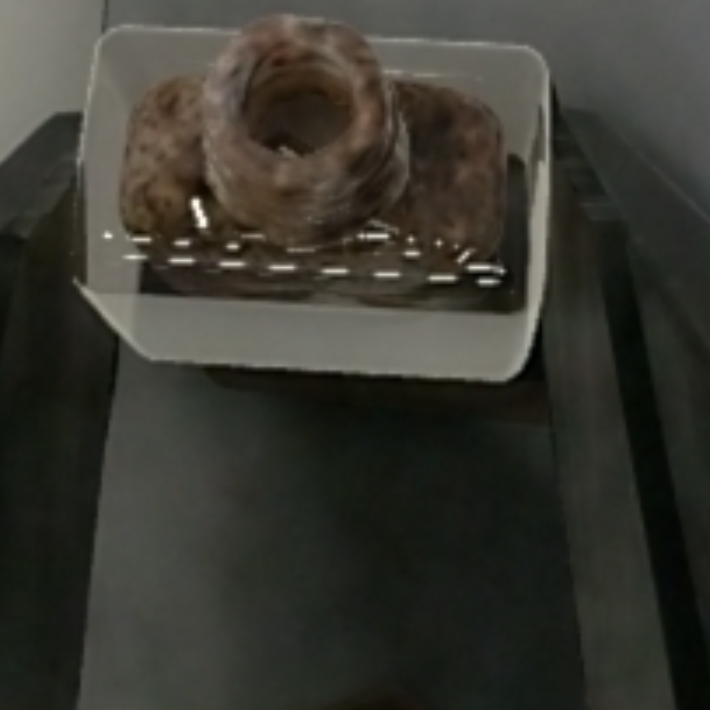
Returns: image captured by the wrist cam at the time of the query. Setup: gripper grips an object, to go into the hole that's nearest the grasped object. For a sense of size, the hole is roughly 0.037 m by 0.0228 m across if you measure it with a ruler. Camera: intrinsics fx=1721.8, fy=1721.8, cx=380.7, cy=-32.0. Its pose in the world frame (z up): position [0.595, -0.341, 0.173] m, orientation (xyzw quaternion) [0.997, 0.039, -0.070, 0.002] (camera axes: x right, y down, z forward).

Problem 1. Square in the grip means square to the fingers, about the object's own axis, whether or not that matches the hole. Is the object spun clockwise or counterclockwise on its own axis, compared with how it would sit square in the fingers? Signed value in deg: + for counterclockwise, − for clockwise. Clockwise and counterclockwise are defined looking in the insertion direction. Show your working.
Across its leading end, its midline runs from (144, 248) to (528, 269)
Square in the fingers, that would run from (143, 264) to (528, 253)
So it's rolled about 5° clockwise
=> -5

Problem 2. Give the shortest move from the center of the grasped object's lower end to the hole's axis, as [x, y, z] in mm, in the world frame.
[7.1, -2.2, 0.0]

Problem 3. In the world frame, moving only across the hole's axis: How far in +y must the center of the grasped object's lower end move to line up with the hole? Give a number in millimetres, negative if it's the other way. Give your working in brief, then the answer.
Move right ≈ 6.9 mm, along [1.00, 0.08, 0.00]
Move down in the image ≈ 2.7 mm, along [0.08, -1.00, 0.00]
y: 6.9 × 0.08 + 2.7 × -1.0 = -2.1 mm
=> -2.1

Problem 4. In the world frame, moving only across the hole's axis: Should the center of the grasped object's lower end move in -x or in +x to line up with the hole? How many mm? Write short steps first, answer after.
Move right ≈ 6.9 mm, along [1.00, 0.08, 0.00]
Move down in the image ≈ 2.7 mm, along [0.08, -1.00, 0.00]
x: 6.9 × 1.0 + 2.7 × 0.08 = 7.1 mm
=> +x, 7.1 mm

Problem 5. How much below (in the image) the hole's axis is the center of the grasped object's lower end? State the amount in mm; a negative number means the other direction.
-2.7

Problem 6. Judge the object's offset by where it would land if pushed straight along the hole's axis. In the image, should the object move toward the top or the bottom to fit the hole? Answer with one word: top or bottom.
bottom

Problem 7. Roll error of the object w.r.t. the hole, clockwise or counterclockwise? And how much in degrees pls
Counterclockwise, 3°

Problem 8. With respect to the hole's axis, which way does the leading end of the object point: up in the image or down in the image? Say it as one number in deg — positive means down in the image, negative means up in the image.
23
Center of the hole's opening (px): (423, 275)
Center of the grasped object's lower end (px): (335, 258)
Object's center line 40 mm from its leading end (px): (301, 123)
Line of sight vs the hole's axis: 12°
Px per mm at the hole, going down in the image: 10.7
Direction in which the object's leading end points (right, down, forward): [0.03, 0.38, 0.92]
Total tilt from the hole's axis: 23°
